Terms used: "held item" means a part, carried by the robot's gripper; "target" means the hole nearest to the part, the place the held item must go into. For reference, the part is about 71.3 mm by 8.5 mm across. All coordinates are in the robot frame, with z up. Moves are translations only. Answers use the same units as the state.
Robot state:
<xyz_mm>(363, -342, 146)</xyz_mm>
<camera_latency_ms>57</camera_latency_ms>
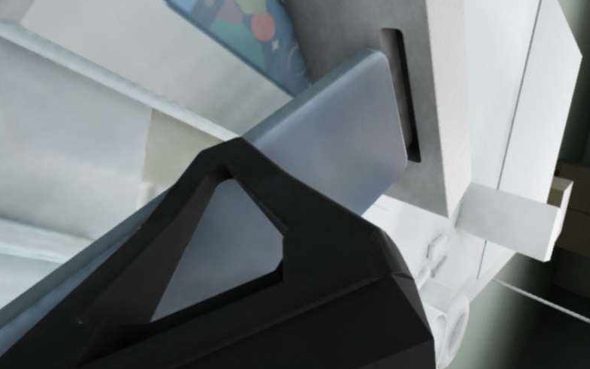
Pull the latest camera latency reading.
57 ms

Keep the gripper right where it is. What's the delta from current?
(0, 0, 0)
